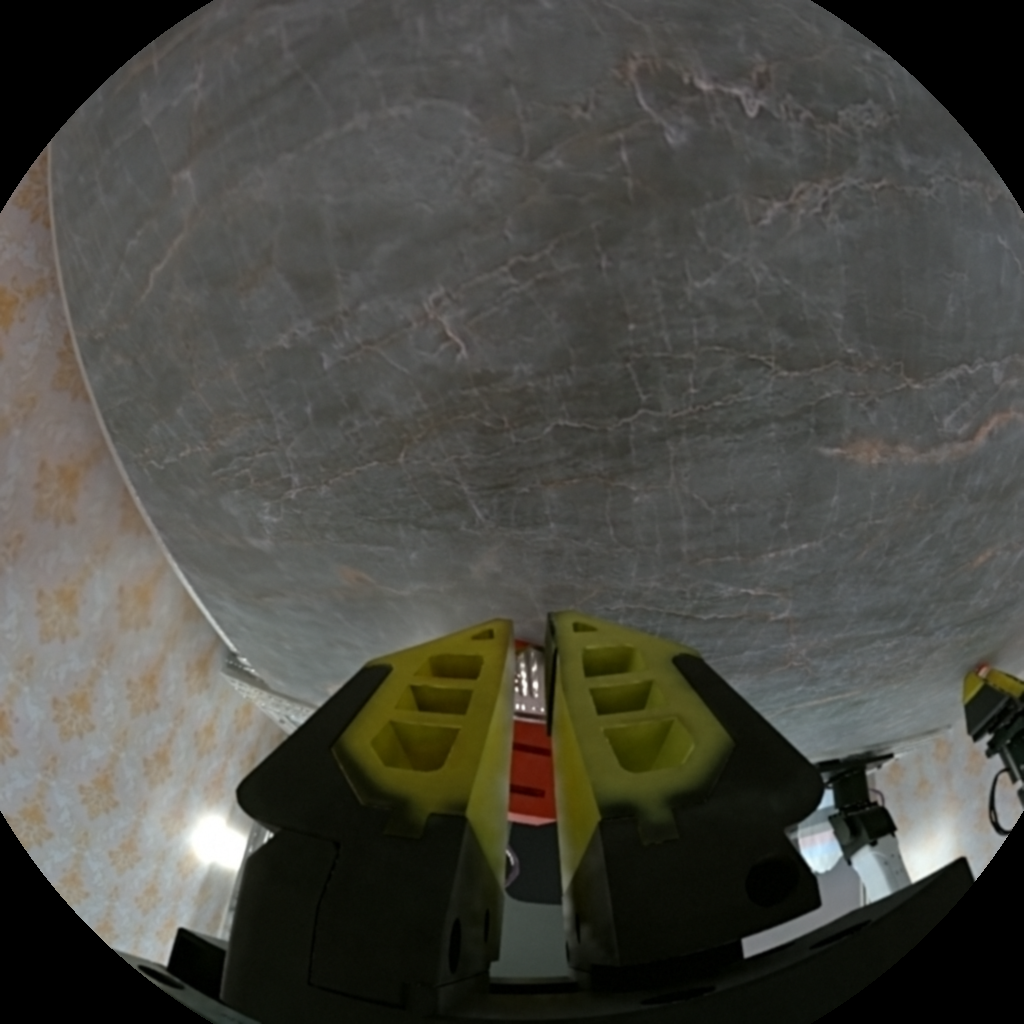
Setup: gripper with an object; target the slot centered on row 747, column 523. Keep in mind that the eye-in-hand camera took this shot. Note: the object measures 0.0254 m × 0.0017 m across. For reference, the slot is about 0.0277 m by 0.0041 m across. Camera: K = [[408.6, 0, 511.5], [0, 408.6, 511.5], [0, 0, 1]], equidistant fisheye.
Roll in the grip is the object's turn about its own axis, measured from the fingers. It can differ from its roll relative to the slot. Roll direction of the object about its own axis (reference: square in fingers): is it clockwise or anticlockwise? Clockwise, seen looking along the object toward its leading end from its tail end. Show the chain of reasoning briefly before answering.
Across its leading end, its midline runs from [505, 715] to [563, 723]
Square in the fingers, that would run from [504, 720] to [563, 718]
So it's rolled about 10° clockwise
So: Clockwise

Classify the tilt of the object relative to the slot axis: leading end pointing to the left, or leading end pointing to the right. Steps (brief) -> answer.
Leading end at [534, 719]
50 mm back along its center line: [530, 648]
If it were straight, that would be at [586, 656]
The difference has a component of 53.2 px to the left
At about 3.98 px/mm, that's 53.2 / 3.98 = 13.4 mm
Its tail end leans asin(13.4 / 50) = 16° that way, so its leading end points to the right
So: Right

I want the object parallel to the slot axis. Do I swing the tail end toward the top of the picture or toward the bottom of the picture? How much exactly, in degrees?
Down, 2 degrees

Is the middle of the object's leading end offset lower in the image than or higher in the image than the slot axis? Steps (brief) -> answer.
Leading end at [534, 719], slot at [523, 747]
Gap along the axis ≈ 57.5 mm
Pushed straight in, it lands at [502, 755]
Its miss has a component of 8.6 px toward the bottom of the picture
Scale that way ≈ 1.98 px/mm
Offset = 8.6 / 1.98 = 4.3 mm
So: Lower
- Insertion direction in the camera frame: [-0.21, 0.72, 0.67]
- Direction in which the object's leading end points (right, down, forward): [0.06, 0.76, 0.65]
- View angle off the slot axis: 19 degrees
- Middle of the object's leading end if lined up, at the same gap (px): [560, 709]
